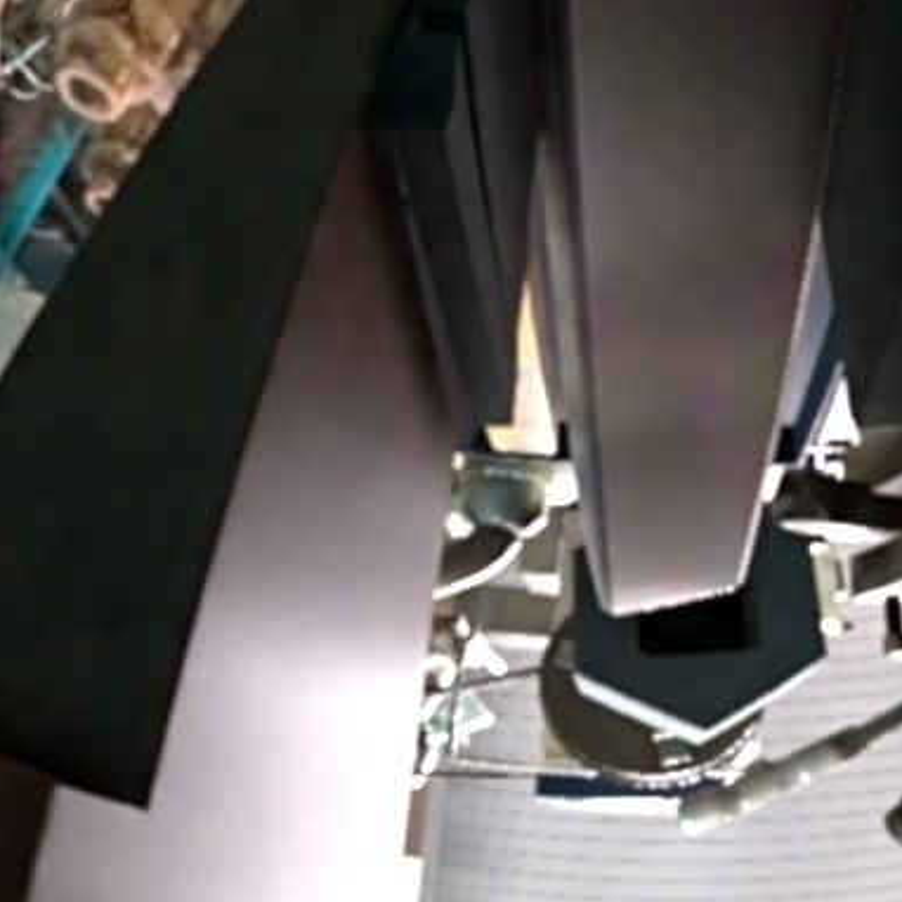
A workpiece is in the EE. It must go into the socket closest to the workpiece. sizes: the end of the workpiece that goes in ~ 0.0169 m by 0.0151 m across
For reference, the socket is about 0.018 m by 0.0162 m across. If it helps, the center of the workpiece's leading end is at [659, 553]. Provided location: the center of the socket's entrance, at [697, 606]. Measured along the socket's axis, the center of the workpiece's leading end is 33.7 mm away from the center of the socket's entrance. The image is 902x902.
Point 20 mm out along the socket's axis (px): [705, 577]
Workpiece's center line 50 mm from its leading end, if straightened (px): [672, 389]
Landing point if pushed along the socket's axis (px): [655, 606]
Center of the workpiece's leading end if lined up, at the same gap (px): [712, 552]
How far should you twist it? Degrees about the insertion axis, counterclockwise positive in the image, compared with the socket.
-11.4
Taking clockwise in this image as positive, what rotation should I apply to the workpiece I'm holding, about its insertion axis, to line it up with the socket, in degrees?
+11.4°
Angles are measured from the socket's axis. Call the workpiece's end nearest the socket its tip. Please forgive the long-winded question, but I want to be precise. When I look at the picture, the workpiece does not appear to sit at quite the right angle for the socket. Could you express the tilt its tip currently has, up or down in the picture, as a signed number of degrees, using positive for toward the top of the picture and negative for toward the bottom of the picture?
-7.3°
